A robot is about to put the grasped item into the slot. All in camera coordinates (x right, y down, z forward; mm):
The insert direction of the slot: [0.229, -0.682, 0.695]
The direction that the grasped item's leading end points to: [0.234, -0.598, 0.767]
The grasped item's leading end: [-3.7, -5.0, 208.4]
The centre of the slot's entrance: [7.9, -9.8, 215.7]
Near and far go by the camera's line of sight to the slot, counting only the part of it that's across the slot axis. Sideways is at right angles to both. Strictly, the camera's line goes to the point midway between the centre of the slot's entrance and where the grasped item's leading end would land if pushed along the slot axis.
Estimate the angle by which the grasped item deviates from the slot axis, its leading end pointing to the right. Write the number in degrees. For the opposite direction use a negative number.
2
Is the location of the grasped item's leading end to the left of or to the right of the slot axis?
left
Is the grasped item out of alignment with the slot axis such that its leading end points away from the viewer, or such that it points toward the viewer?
away
